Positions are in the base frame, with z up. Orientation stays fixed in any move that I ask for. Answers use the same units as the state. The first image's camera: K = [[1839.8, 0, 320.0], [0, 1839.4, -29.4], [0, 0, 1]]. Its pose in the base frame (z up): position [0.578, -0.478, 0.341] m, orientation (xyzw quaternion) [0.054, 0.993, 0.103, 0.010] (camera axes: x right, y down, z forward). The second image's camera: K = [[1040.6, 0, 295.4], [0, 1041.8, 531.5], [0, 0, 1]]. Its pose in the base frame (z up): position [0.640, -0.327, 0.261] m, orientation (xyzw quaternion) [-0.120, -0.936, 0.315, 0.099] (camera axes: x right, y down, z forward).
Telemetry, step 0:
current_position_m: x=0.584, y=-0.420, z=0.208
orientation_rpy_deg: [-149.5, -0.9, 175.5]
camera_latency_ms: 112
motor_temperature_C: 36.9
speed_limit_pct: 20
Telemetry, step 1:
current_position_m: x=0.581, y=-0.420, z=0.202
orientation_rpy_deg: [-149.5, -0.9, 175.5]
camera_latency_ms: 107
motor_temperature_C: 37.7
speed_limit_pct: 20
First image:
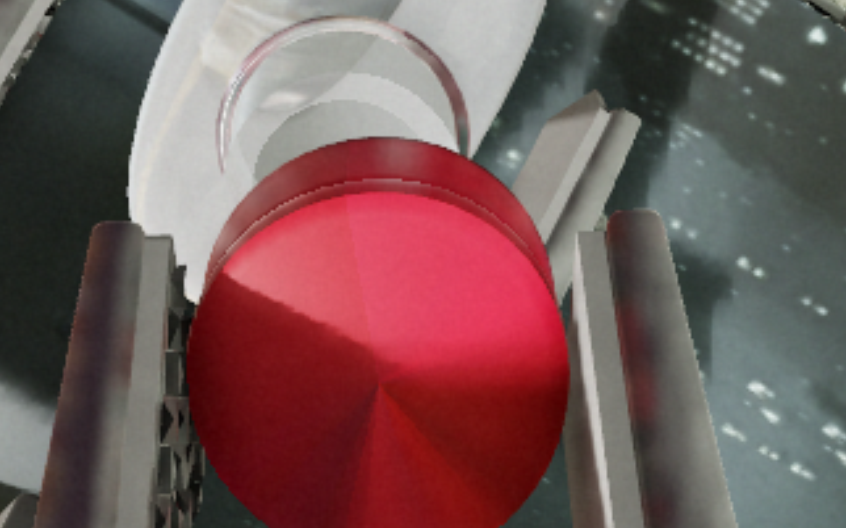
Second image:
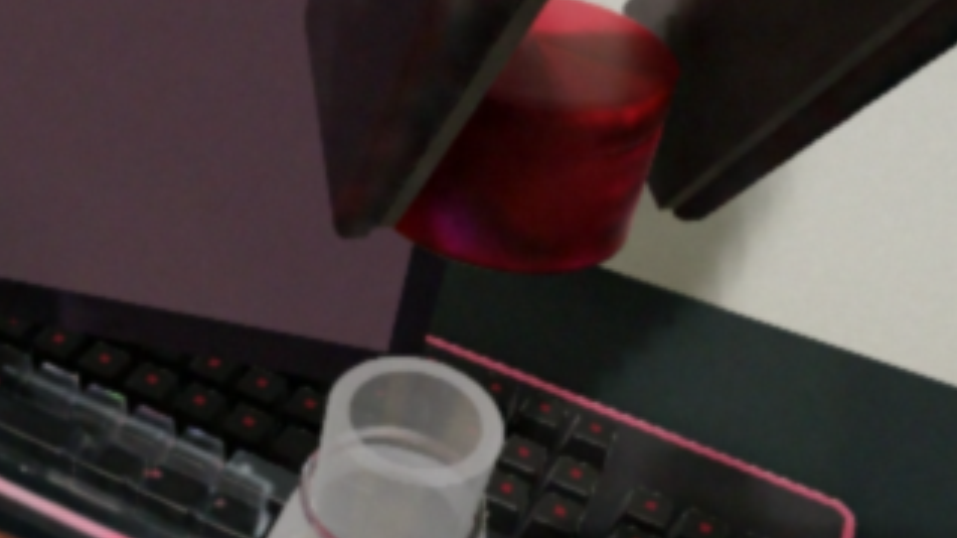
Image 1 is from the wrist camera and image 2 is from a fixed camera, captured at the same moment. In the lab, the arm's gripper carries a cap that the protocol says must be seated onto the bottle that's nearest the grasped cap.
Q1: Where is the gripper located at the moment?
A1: x=0.581, y=-0.420, z=0.202
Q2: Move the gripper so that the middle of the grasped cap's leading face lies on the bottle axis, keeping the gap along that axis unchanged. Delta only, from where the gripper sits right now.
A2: x=0.003, y=0.000, z=0.000
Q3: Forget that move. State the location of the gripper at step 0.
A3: x=0.584, y=-0.420, z=0.208
